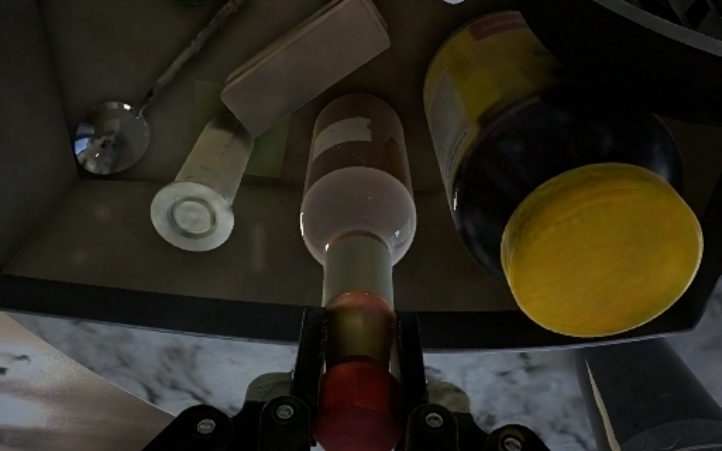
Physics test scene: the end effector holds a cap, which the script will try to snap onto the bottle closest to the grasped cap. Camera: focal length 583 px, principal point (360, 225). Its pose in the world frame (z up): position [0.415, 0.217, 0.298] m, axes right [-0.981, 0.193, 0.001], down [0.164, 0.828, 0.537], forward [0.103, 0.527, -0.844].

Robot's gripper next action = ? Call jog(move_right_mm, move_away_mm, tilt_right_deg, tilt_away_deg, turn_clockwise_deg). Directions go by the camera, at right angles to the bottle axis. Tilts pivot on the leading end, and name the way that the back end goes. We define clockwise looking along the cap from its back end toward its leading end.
jog(-0.3, 0.1, 1, -3, 0)
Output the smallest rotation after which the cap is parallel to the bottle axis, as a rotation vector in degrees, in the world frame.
[2, -1, 0]
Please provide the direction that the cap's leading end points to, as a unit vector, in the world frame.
[-0.03, -0.04, -1.00]
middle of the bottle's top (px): (357, 377)
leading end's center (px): (358, 390)
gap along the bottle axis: 5 mm
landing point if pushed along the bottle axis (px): (358, 376)
